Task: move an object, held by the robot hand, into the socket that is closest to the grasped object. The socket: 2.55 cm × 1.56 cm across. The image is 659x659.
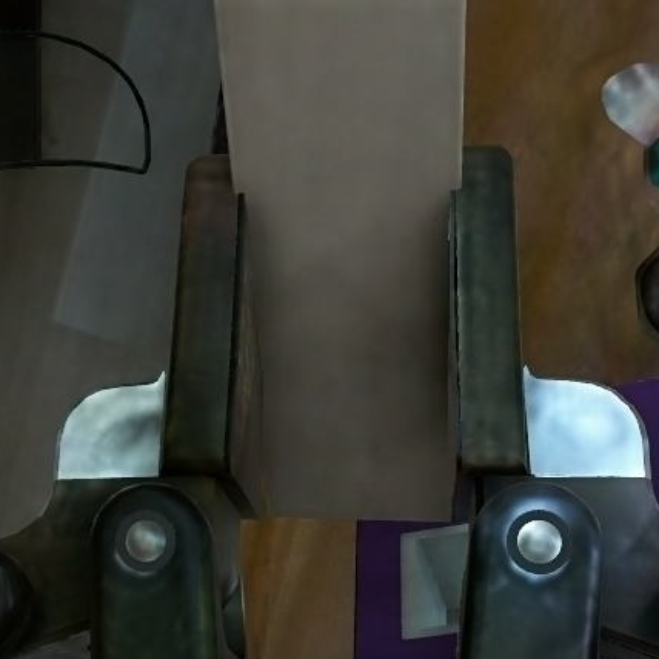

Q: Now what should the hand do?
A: Swing the object's tail end 16° left and 4° toward the camera, pivoting on its leading end. Shift the object 14 mm right and 6 mm toward the camera. Then guide it straight in.
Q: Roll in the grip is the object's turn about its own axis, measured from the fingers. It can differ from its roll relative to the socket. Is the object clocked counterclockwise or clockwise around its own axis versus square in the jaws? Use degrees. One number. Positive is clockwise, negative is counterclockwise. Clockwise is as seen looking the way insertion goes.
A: 2
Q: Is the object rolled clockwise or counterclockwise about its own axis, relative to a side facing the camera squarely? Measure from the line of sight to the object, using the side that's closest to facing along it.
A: Clockwise
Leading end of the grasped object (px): (362, 483)
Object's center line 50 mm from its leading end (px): (349, 148)
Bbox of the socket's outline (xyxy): [416, 513, 599, 628]
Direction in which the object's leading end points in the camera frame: [0.06, 0.80, 0.60]
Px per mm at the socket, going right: 7.0
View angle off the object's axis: 48°
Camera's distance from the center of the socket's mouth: 17.5 cm
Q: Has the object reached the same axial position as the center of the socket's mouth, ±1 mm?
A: No
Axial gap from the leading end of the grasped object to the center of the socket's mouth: 21 mm
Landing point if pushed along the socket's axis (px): (402, 572)
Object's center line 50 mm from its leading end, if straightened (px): (233, 198)
